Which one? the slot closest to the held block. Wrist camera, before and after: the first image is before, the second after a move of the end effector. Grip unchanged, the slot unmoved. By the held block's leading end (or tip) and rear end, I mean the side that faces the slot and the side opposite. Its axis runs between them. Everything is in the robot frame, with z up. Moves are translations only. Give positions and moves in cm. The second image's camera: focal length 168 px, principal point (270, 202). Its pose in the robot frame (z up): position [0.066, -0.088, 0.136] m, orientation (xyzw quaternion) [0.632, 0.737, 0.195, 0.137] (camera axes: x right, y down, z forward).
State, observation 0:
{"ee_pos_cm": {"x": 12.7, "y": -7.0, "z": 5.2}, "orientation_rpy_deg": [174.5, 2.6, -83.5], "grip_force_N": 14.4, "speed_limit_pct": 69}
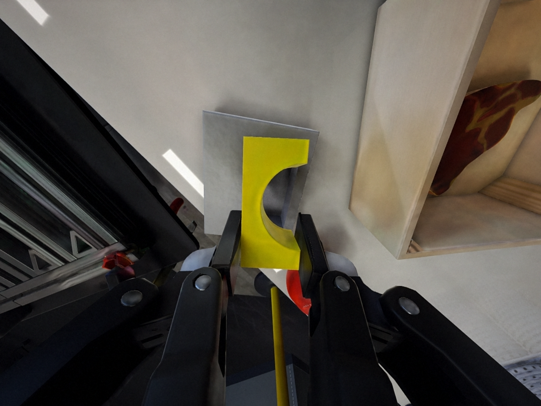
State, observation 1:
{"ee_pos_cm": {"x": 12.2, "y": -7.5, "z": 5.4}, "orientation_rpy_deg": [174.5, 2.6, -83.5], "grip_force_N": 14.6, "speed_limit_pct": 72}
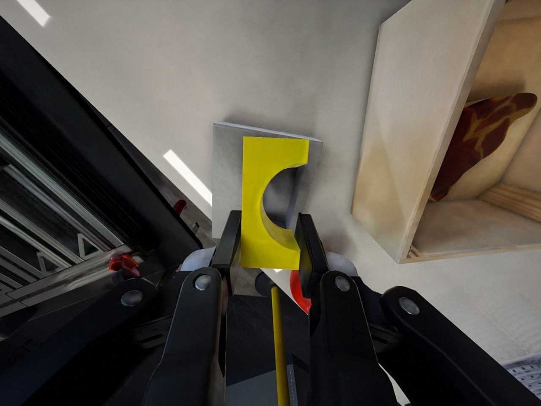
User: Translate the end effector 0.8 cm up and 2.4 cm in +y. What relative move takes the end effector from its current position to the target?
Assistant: {"x": 0.0, "y": 2.4, "z": 0.8}
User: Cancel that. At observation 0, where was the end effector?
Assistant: {"x": 12.7, "y": -7.0, "z": 5.2}
